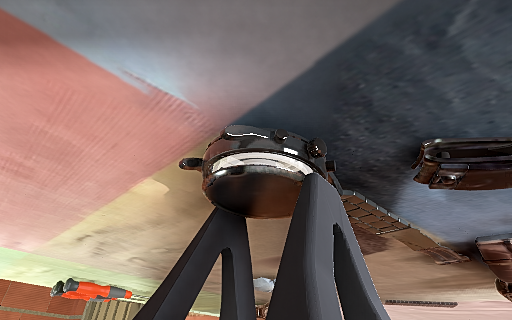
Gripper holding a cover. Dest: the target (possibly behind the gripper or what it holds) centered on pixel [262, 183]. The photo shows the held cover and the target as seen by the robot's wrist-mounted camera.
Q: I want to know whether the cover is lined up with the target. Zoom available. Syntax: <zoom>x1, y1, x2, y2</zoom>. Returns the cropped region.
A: <zoom>160, 70, 340, 250</zoom>
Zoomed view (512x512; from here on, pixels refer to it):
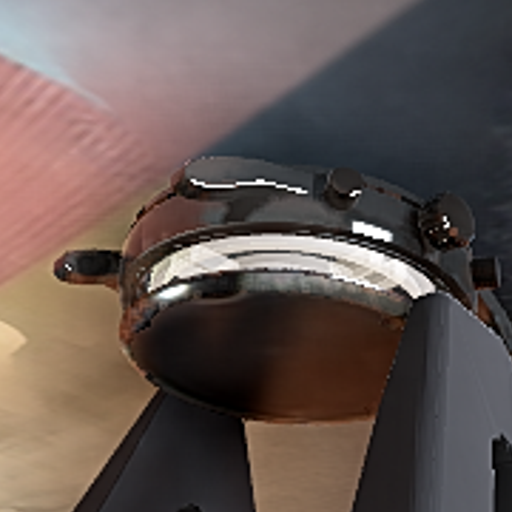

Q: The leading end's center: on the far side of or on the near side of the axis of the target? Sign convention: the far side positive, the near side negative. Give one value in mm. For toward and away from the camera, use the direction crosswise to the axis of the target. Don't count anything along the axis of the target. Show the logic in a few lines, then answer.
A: Leading end at (286, 348), target at (290, 322)
Gap along the axis ≈ 5.5 mm
Pushed straight on, it lands at (290, 307)
Its miss has a component of 14.9 px to the near side
Scale that way ≈ 3.82 px/mm
Offset = 14.9 / 3.82 = 3.9 mm
Answer: -3.9
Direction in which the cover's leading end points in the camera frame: [0.08, -0.85, 0.52]
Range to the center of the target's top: 11.2 cm
